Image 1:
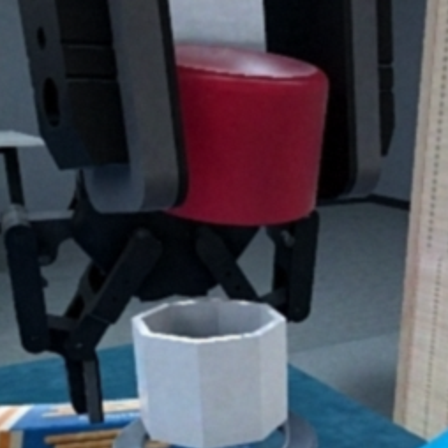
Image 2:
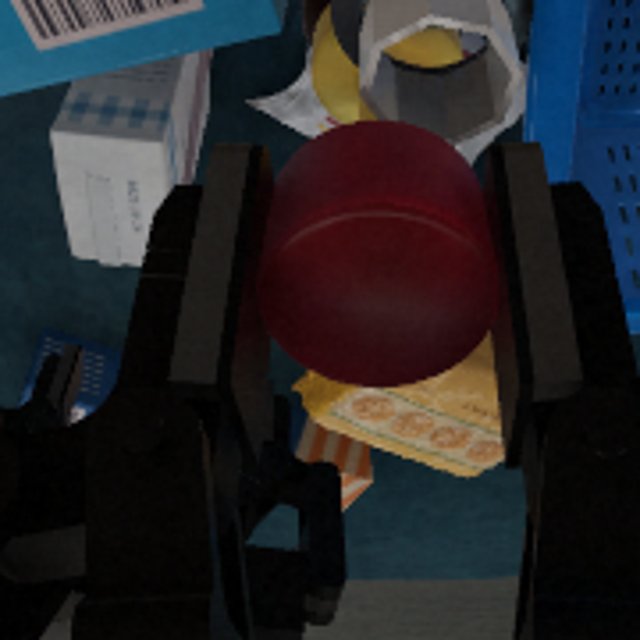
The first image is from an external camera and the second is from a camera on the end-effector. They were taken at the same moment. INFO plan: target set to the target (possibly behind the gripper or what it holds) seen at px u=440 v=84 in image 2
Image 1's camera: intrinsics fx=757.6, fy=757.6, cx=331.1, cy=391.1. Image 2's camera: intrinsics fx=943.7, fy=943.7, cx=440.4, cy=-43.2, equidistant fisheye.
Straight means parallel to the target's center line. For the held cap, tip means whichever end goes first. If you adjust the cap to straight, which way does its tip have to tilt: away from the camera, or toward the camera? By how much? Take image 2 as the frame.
Toward the camera, 11 degrees
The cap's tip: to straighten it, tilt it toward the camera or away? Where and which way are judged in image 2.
Toward, by 11°.
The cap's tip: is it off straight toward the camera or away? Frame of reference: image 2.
Away, by 11°.
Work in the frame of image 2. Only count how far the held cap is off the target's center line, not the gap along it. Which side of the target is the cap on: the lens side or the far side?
the far side
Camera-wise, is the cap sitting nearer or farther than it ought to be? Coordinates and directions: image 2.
farther
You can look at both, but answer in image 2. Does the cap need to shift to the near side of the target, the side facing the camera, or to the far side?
near
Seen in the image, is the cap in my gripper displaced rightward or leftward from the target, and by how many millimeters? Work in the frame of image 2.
Leftward, 9.9 mm
